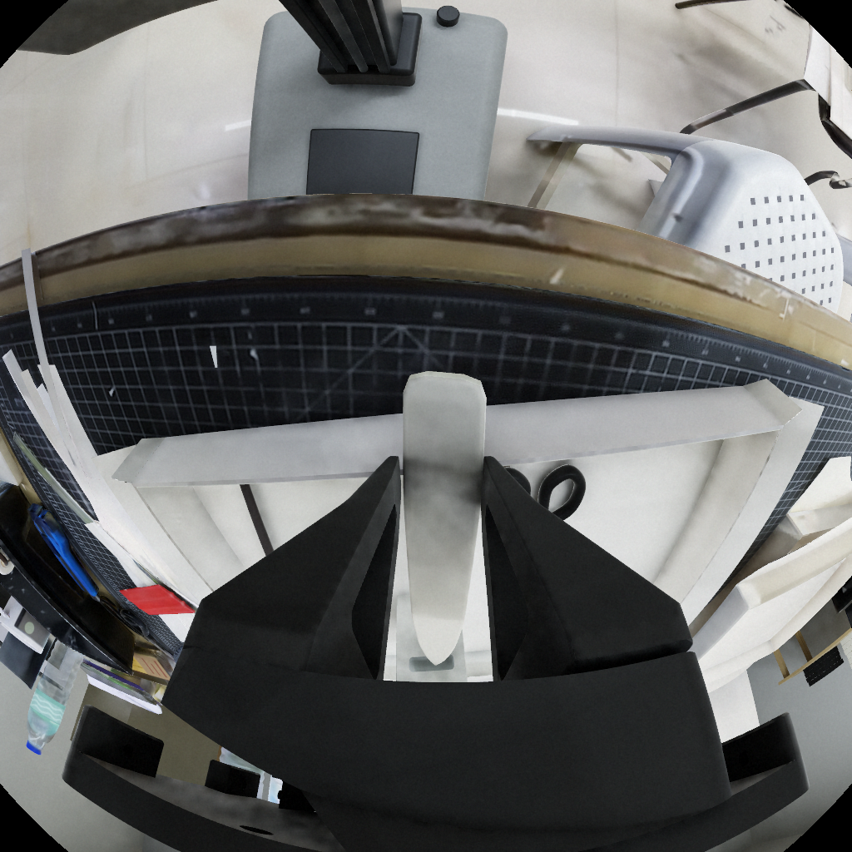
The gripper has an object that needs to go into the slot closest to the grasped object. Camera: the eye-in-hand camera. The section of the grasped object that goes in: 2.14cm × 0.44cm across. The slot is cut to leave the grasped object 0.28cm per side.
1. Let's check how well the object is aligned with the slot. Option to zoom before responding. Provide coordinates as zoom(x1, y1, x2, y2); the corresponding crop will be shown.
zoom(390, 600, 490, 700)
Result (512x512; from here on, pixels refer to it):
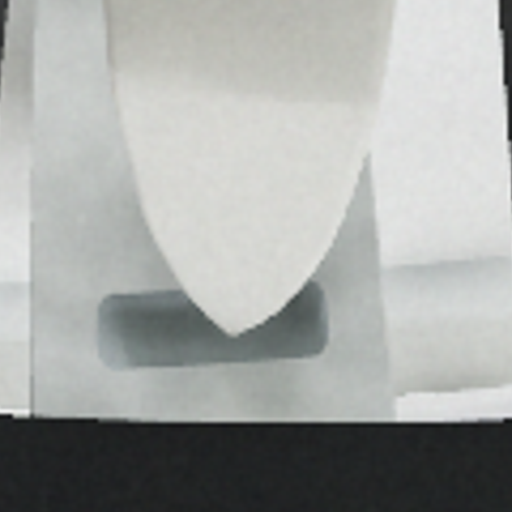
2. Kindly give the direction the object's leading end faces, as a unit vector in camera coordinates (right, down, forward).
[0.00, 0.83, 0.55]
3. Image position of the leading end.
[234, 322]
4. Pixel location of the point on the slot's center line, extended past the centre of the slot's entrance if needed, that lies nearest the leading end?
[211, 325]
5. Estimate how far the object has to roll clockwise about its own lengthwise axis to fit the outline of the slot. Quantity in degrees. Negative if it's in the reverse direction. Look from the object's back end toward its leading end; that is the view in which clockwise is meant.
-14
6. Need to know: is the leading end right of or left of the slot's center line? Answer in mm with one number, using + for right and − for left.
+2.6
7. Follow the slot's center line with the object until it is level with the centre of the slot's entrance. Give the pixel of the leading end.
[234, 323]
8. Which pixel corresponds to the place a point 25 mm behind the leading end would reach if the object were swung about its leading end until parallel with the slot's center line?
[215, 246]
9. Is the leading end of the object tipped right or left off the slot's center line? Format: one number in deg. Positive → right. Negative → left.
-6
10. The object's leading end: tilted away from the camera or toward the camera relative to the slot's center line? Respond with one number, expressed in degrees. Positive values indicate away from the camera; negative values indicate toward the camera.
0
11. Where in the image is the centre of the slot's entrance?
[211, 326]
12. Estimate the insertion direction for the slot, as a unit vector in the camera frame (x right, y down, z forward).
[0.10, 0.82, 0.56]
